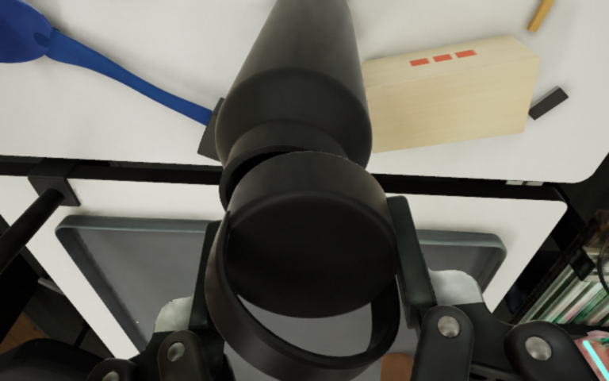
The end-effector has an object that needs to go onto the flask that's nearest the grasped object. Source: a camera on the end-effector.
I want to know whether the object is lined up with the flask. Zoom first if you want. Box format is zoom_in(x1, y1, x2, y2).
zoom_in(110, 31, 460, 381)
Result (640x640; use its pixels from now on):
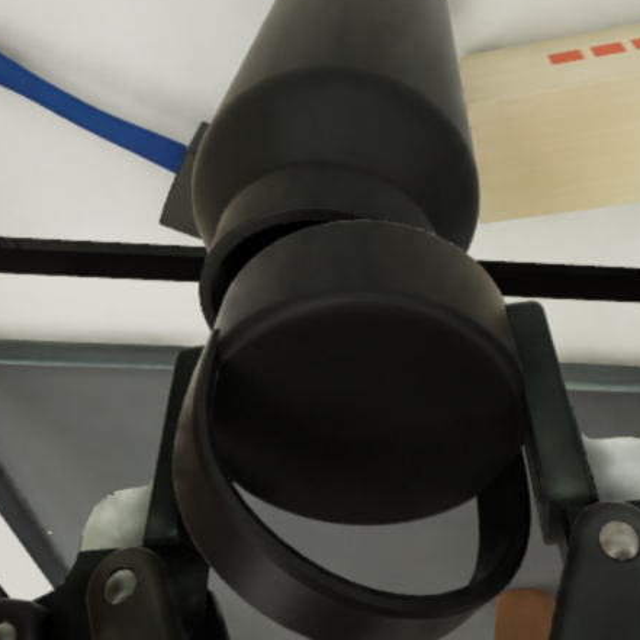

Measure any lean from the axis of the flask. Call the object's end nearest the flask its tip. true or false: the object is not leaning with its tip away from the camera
false

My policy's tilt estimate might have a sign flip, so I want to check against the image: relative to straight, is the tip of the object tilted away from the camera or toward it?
The tip is tilted away from the camera.

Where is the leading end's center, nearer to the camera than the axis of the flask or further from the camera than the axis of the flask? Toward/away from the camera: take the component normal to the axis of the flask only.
further

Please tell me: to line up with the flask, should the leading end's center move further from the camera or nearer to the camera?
nearer

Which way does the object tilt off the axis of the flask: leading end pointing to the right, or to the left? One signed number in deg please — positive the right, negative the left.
-1

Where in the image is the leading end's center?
[363, 344]

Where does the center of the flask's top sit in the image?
[320, 310]

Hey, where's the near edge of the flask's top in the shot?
[327, 207]

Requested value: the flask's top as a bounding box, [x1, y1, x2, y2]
[200, 207, 443, 390]

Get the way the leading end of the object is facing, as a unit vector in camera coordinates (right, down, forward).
[0.03, -0.60, 0.80]

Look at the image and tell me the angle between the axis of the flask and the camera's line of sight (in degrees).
43
